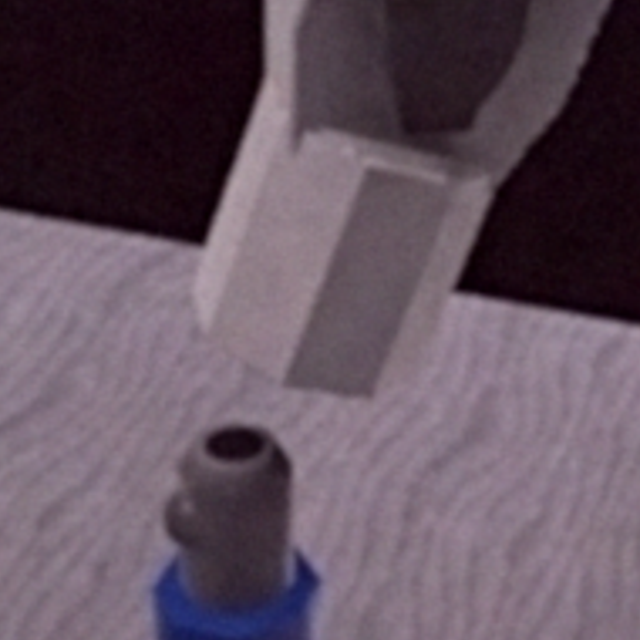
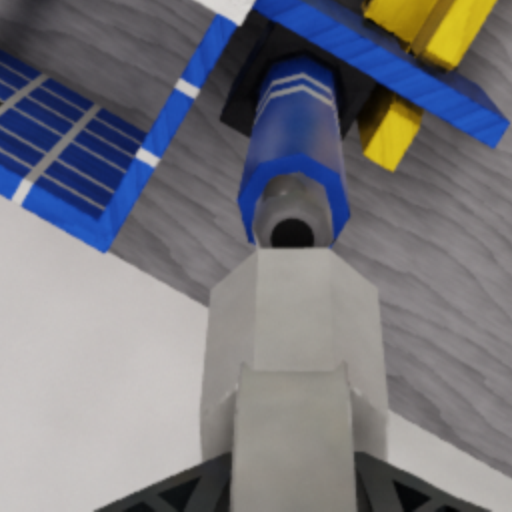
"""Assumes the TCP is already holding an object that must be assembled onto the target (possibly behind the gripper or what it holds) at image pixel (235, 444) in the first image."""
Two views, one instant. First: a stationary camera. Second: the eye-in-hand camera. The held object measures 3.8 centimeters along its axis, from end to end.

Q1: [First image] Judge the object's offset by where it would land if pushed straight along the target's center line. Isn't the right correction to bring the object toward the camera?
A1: Yes
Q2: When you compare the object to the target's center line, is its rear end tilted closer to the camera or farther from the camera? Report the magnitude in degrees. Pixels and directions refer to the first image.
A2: Farther, 4 degrees
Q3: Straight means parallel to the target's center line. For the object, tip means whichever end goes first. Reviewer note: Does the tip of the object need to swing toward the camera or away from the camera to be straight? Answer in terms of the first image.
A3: The tip needs to swing 4° away from the camera.
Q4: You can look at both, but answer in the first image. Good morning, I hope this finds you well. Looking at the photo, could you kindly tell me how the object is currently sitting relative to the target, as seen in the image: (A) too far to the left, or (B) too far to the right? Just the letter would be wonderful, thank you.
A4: B
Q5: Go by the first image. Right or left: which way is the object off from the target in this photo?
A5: It's off to the right.
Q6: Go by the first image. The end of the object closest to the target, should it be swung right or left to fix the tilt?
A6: It should be swung right.
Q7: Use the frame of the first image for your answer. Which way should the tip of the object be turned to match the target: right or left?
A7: Right
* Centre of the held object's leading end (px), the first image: [303, 335]
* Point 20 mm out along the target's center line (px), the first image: [230, 208]
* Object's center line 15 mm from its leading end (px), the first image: [372, 156]
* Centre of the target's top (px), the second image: [292, 239]
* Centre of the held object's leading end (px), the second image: [294, 315]
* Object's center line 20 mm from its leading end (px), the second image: [294, 464]
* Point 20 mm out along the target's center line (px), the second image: [289, 300]
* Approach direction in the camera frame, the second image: [0.02, -0.11, 0.99]
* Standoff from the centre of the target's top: 8.8 mm
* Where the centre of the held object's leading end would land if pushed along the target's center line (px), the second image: [295, 287]
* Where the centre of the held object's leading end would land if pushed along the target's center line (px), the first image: [302, 434]
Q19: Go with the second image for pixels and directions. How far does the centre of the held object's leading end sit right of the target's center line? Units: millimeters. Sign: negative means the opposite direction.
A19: 0.5
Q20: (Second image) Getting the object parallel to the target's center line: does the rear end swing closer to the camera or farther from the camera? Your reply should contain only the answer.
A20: Closer
